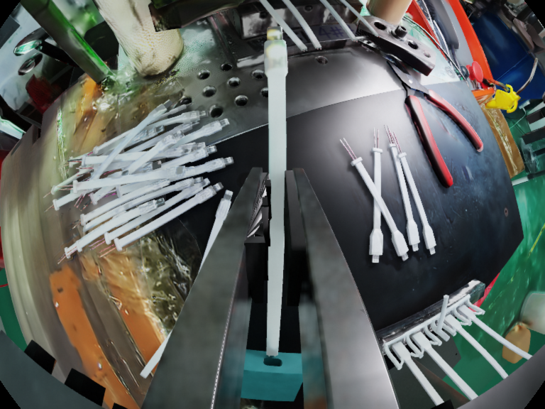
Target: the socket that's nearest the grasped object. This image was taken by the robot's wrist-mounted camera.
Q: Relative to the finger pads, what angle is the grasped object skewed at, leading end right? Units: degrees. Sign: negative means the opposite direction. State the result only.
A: +1
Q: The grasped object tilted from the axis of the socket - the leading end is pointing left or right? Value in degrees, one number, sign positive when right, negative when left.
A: +7
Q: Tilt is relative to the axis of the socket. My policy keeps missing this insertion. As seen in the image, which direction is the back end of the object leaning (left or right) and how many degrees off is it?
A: Left, 7 degrees
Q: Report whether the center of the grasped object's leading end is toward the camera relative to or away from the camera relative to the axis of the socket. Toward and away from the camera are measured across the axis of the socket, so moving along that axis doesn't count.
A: away
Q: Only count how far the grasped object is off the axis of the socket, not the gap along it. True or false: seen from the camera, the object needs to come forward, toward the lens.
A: True
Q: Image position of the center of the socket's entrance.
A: (272, 362)
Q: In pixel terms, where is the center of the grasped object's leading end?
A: (272, 356)
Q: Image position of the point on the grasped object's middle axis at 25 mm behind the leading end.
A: (272, 327)
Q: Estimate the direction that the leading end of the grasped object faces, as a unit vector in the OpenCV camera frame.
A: [0.00, 0.97, 0.23]
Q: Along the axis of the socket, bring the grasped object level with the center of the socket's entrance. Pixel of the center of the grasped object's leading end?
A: (271, 356)
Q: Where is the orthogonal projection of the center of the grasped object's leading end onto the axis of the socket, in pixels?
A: (272, 361)
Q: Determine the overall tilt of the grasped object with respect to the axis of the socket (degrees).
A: 7 degrees
